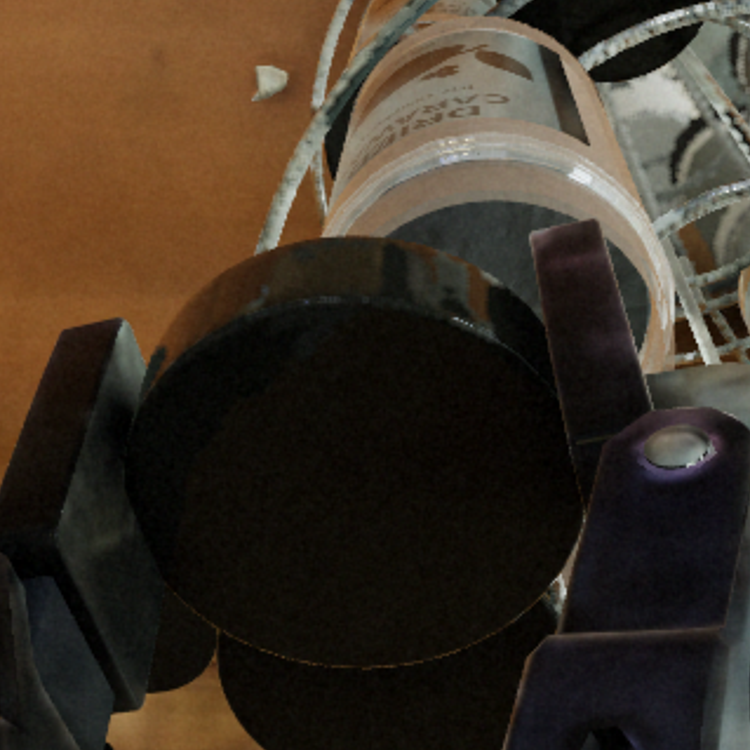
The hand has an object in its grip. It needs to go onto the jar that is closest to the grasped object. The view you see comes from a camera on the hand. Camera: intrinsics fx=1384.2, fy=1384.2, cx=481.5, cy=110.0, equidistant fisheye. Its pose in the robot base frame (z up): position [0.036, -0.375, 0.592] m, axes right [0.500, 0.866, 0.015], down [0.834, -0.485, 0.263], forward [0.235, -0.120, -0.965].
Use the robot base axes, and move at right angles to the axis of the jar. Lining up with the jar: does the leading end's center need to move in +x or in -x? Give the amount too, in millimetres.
5.9 mm +x
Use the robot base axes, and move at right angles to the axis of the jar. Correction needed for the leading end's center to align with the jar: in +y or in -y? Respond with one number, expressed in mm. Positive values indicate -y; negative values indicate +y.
-12.7
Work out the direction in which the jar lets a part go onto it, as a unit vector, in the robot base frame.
[0.00, 0.00, -1.00]
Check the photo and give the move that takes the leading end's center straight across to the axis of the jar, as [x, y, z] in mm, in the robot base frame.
[5.9, 12.7, 0.0]
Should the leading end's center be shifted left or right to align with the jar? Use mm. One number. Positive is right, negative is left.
13.9
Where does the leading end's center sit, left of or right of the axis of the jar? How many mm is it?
13.9 mm left
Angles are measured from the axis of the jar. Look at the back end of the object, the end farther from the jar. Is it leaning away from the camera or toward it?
Away
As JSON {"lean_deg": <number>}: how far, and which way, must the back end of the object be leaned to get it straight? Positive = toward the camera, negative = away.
{"lean_deg": 5}
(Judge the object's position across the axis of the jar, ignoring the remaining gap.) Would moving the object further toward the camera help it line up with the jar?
Yes
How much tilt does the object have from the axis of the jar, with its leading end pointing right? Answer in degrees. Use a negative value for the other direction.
-3
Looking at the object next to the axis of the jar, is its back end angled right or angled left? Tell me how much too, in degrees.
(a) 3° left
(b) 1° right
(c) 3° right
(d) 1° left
c
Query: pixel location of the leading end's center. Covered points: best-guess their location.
[357, 429]
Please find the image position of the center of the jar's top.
[493, 364]
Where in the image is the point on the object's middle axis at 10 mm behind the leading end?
[355, 488]
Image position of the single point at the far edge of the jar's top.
[483, 519]
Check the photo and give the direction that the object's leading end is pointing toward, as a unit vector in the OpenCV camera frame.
[-0.06, -0.36, 0.93]
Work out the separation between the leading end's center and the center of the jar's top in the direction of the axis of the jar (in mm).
12.6
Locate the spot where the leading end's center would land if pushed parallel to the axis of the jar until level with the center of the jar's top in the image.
[365, 374]
